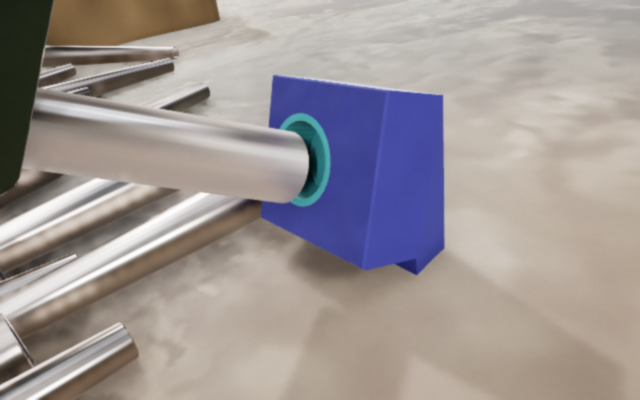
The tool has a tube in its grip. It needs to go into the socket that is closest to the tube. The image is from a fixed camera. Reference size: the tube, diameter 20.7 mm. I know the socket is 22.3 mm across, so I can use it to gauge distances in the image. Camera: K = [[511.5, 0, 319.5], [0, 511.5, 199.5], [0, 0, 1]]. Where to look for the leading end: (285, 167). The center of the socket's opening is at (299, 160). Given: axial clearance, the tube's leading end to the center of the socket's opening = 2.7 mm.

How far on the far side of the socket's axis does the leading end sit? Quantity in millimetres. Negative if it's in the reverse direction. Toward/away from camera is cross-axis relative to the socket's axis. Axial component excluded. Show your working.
Leading end at (285, 167), socket at (299, 160)
Gap along the axis ≈ 2.7 mm
Pushed straight in, it lands at (293, 167)
Its miss has a component of 6.7 px away from the camera
Scale that way ≈ 2.11 px/mm
Offset = 6.7 / 2.11 = 3.2 mm
Answer: 3.2

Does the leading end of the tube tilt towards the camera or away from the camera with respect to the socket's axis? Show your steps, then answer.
If it were straight, the tube would be seen about 54° from end-on
It's seen about 51° from end-on
Its tail end leans 54 - 51 = 3° towards the camera, so its leading end points away from the camera
Answer: Away

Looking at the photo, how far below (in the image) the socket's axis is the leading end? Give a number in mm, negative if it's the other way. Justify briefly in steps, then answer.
Leading end at (285, 167), socket at (299, 160)
Gap along the axis ≈ 2.7 mm
Pushed straight in, it lands at (293, 167)
Its miss has a component of 6.6 px down in the image
Scale that way ≈ 3.47 px/mm
Offset = 6.6 / 3.47 = 1.9 mm
Answer: 1.9

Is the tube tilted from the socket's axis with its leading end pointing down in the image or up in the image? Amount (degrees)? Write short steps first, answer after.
Leading end at (285, 167)
50 mm back along its center line: (110, 140)
If it were straight, that would be at (106, 175)
The difference has a component of 34.7 px up in the image
At about 4.5 px/mm, that's 34.7 / 4.5 = 7.7 mm
Its tail end leans asin(7.7 / 50) = 9° that way, so its leading end points down in the image
Answer: 9° down

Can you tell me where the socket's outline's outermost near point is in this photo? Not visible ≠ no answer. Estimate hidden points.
(325, 159)

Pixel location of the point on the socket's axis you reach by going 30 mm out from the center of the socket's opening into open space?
(204, 163)

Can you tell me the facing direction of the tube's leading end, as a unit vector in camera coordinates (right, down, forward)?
[0.73, 0.08, 0.68]

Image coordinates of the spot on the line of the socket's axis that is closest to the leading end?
(292, 160)
